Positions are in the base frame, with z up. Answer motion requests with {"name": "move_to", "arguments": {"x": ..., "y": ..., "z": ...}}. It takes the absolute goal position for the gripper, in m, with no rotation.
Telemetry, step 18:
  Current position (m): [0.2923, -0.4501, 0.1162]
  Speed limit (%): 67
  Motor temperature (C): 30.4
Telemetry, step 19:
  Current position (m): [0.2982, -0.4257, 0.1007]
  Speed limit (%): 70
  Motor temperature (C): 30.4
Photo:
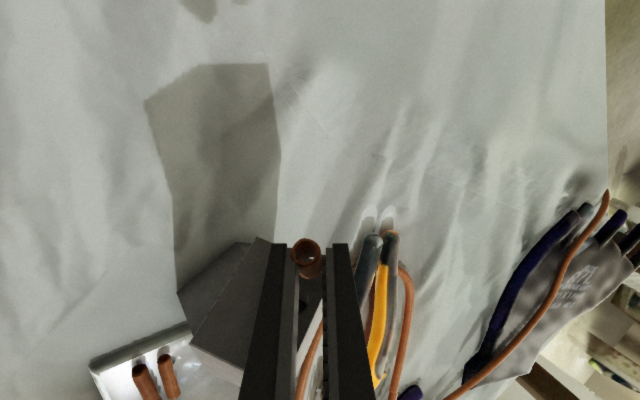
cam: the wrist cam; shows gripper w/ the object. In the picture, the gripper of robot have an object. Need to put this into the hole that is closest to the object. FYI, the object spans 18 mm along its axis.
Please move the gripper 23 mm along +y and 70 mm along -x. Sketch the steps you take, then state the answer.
Now at [0.2982, -0.4257, 0.1007]
Move by [-0.0700, 0.0230, 0.0000]
x: 0.2982 - 0.0700 = 0.2282
y: -0.4257 + 0.0230 = -0.4027
z: 0.1007 + 0.0000 = 0.1007
Final answer: {"name": "move_to", "arguments": {"x": 0.2282, "y": -0.4027, "z": 0.1007}}
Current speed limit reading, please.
70%
